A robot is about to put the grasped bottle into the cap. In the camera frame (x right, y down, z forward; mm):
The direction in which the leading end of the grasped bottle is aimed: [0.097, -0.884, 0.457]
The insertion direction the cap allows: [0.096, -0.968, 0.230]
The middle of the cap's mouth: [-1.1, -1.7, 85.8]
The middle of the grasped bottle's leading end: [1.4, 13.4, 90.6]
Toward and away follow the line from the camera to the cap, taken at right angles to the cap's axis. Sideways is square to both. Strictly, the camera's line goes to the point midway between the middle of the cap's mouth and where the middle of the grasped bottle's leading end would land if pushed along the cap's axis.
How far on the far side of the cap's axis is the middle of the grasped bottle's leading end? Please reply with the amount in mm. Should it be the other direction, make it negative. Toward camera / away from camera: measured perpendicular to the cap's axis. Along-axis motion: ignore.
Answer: 8.1

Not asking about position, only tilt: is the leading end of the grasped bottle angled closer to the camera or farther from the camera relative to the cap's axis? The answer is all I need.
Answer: Farther

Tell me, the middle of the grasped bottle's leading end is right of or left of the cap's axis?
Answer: Right
